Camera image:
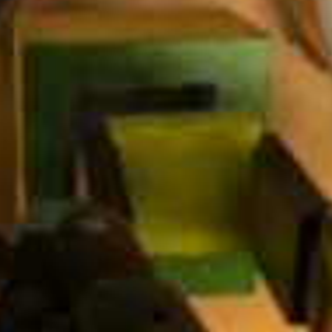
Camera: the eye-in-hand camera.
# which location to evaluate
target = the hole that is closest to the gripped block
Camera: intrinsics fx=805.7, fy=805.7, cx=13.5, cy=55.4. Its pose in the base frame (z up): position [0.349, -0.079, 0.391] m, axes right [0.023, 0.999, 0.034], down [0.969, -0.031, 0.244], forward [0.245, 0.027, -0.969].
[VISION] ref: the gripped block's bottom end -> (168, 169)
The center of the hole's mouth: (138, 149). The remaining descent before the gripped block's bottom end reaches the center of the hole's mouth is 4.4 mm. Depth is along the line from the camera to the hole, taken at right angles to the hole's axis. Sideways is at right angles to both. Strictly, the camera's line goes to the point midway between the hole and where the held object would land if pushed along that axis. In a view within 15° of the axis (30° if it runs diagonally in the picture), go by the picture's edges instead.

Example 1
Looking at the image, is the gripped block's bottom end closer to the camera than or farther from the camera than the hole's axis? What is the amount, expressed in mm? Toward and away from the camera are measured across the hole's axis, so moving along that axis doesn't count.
5 mm farther

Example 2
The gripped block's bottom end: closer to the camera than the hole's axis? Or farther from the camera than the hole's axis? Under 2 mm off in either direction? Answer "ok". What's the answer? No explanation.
farther

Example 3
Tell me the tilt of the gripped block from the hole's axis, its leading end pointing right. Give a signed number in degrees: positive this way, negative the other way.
0.2

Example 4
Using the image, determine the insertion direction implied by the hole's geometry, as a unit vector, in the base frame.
[0.00, 0.00, -1.00]

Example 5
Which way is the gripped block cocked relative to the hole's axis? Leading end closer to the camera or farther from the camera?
farther

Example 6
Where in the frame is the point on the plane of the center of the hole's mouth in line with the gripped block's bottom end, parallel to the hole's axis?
(164, 162)

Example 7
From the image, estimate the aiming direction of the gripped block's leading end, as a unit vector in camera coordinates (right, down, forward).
[0.02, -0.16, 0.99]

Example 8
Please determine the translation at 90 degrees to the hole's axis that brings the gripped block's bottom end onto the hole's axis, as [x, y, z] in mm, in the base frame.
[-3.1, -5.7, 0.0]

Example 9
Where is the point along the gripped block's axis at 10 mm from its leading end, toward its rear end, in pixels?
(177, 184)

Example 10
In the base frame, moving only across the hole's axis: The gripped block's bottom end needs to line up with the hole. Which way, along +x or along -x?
-x

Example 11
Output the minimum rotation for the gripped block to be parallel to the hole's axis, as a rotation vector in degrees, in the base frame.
[-3, 5, 0]

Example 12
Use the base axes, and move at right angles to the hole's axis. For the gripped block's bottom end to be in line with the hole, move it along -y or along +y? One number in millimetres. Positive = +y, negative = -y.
-6

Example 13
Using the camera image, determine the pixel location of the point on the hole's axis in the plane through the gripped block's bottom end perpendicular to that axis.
(142, 157)
